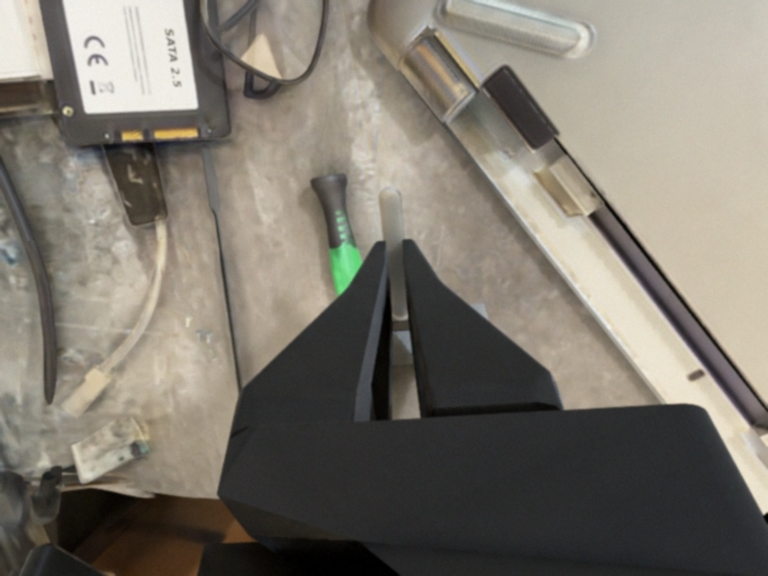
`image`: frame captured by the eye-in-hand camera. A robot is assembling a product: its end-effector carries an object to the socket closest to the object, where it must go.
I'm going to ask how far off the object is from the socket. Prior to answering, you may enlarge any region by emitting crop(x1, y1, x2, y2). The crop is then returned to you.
crop(350, 220, 490, 360)
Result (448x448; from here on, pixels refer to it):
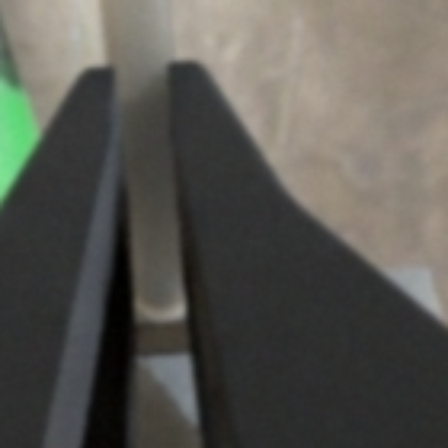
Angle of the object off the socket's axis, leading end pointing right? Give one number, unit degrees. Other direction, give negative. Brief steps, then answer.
Leading end at (165, 321)
30 mm back along its center line: (140, 68)
If it were straight, that would be at (134, 67)
The difference has a component of 5.8 px right
At about 10.9 px/mm, that's 5.8 / 10.9 = 0.5 mm
Its tail end leans asin(0.5 / 30) = 1° that way, so its leading end points left
Answer: -1
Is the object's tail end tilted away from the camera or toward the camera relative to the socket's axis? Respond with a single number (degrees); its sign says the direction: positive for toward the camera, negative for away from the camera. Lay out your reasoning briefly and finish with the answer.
If it were straight, the object would be seen about 51° from end-on
It's seen about 51° from end-on
Its tail end leans 51 - 51 = 0°
Answer: 0
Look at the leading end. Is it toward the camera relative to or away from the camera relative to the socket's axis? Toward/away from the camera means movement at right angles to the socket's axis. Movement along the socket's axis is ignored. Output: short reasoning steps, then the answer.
Leading end at (165, 321), socket at (168, 338)
Gap along the axis ≈ 4.1 mm
Pushed straight in, it lands at (168, 351)
Its miss has a component of 13.6 px toward the camera
Scale that way ≈ 6.1 px/mm
Offset = 13.6 / 6.1 = 2.2 mm
Answer: toward
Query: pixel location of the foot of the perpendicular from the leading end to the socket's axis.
(165, 307)
